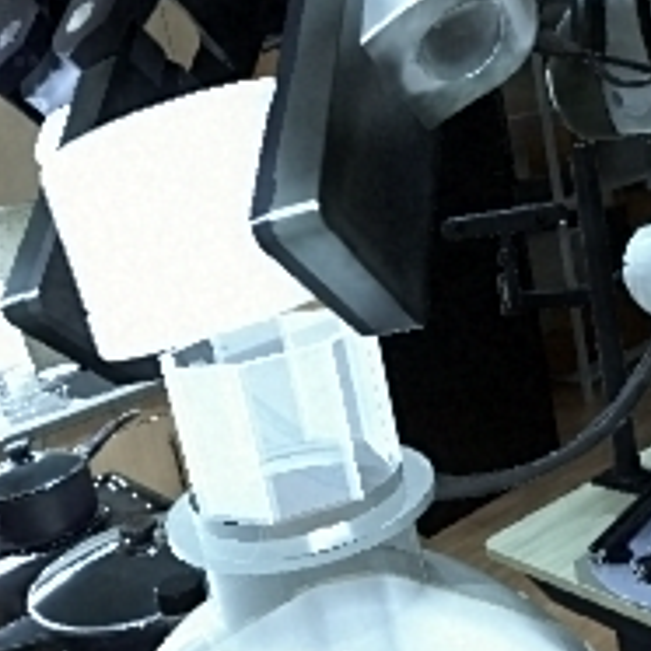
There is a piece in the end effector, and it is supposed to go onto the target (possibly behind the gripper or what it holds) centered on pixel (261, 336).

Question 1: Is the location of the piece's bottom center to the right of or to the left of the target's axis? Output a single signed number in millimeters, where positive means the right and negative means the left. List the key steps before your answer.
Bottom at (239, 311), target at (261, 336)
Gap along the axis ≈ 4.2 mm
Pushed straight on, it lands at (247, 347)
Its miss has a component of 16.1 px to the left
Scale that way ≈ 8.63 px/mm
Offset = 16.1 / 8.63 = 1.9 mm
Final answer: -1.9

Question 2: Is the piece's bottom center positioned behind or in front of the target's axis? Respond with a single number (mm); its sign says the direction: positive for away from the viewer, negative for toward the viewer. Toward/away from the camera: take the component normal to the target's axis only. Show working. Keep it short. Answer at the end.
Bottom at (239, 311), target at (261, 336)
Gap along the axis ≈ 4.2 mm
Pushed straight on, it lands at (247, 347)
Its miss has a component of 7.4 px toward the viewer
Scale that way ≈ 1.71 px/mm
Offset = 7.4 / 1.71 = 4.3 mm
Final answer: -4.3

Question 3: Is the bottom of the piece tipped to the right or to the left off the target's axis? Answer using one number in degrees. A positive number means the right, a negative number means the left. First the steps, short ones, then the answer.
Bottom at (239, 311)
20 mm back along its center line: (182, 137)
If it were straight, that would be at (195, 132)
The difference has a component of 14.9 px to the left
At about 9.28 px/mm, that's 14.9 / 9.28 = 1.6 mm
Its top leans asin(1.6 / 20) = 5° that way, so its bottom points to the right
Final answer: 5

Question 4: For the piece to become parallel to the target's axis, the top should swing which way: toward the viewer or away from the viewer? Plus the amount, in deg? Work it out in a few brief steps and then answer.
If it were straight, the piece would be seen about 81° from end-on
It's seen about 84° from end-on
Its top leans 84 - 81 = 3° away from the viewer, so its bottom points toward the viewer
Final answer: Toward, 3 degrees

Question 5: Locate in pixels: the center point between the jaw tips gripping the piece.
(197, 327)

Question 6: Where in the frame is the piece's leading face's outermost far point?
(238, 299)

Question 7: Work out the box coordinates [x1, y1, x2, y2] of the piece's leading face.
[103, 268, 375, 360]

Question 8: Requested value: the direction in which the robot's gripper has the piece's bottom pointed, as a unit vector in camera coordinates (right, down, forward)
[0.30, 0.94, 0.15]

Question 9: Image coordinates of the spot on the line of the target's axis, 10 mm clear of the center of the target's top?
(242, 254)
